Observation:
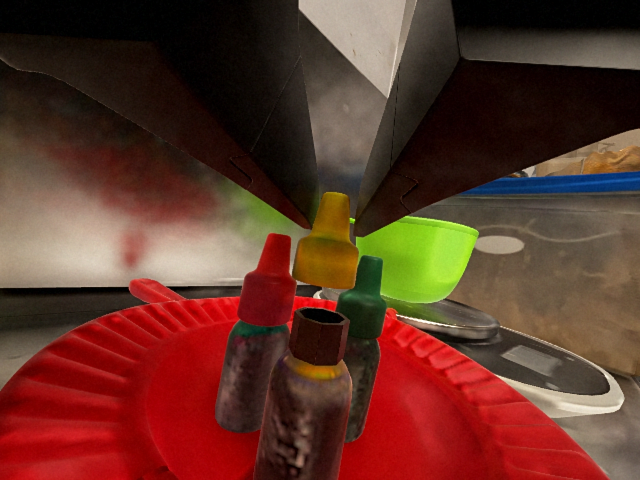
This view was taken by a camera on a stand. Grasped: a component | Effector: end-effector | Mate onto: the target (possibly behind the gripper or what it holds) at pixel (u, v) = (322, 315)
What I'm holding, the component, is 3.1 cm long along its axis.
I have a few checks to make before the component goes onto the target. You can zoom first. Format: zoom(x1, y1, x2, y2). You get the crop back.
zoom(230, 180, 420, 370)
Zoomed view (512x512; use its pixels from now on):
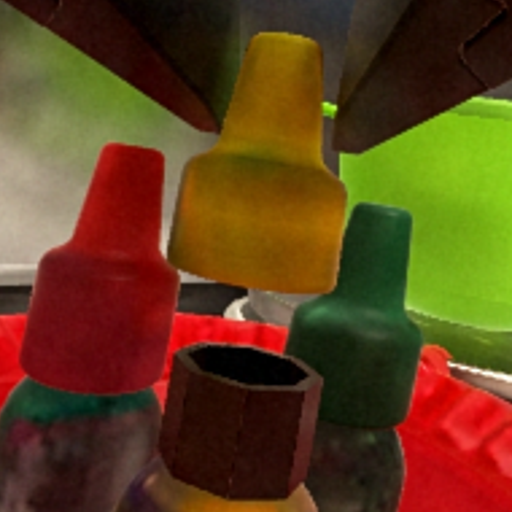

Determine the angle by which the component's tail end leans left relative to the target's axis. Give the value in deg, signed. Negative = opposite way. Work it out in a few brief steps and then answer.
Leading end at (248, 278)
30 mm back along its center line: (287, 42)
If it were straight, that would be at (289, 41)
The difference has a component of 2.3 px left
At about 7.96 px/mm, that's 2.3 / 7.96 = 0.3 mm
Its tail end leans asin(0.3 / 30) = 1° that way, so its leading end points right
Answer: 1

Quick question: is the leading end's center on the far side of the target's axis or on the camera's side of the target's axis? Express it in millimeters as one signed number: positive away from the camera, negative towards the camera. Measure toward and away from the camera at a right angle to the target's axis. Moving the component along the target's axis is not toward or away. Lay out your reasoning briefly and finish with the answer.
Leading end at (248, 278), target at (248, 364)
Gap along the axis ≈ 7.7 mm
Pushed straight on, it lands at (238, 339)
Its miss has a component of 22.5 px away from the camera
Scale that way ≈ 2.31 px/mm
Offset = 22.5 / 2.31 = 9.7 mm
Answer: 9.7

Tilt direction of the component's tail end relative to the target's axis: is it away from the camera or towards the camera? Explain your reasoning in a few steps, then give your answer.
If it were straight, the component would be seen about 81° from end-on
It's seen about 83° from end-on
Its tail end leans 83 - 81 = 2° away from the camera, so its leading end points towards the camera
Answer: Away

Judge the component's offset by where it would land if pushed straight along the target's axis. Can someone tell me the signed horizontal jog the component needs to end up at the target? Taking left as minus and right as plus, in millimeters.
+1.7 mm
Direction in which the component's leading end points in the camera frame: [-0.16, 0.99, -0.04]
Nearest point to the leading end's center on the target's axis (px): (260, 295)
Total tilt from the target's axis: 2°
